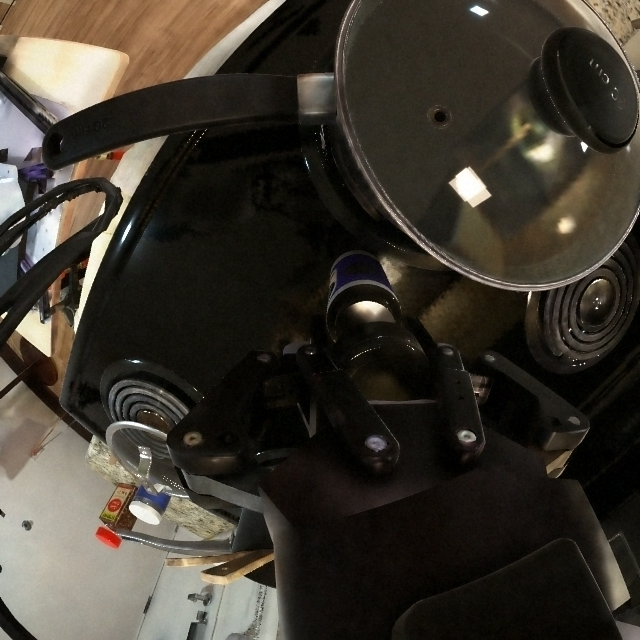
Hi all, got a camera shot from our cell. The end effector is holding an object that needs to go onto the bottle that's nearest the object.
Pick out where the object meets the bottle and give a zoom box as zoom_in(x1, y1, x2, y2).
zoom_in(260, 300, 450, 490)
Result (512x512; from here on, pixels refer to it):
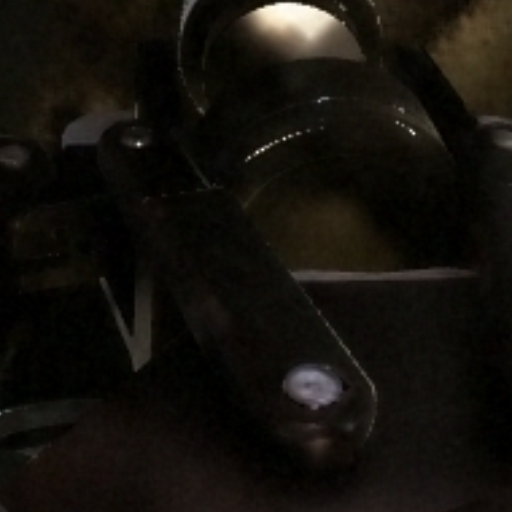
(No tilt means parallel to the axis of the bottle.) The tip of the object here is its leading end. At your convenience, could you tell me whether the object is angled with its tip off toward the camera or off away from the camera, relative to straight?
Toward
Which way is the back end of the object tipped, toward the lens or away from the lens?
Away from the lens
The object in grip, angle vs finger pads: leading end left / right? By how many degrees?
1 degree left
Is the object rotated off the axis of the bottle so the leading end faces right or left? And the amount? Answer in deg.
5 degrees left
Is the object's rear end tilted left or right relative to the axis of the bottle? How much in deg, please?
5 degrees right
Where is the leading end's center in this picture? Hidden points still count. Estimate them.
(308, 171)
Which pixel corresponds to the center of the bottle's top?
(285, 80)
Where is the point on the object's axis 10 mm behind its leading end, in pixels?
(320, 207)
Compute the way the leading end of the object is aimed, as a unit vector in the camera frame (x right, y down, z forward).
[-0.04, -0.45, 0.89]
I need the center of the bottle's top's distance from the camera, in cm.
17.4 cm
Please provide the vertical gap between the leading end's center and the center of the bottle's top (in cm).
3.40
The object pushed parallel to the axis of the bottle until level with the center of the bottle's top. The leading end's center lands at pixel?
(293, 80)
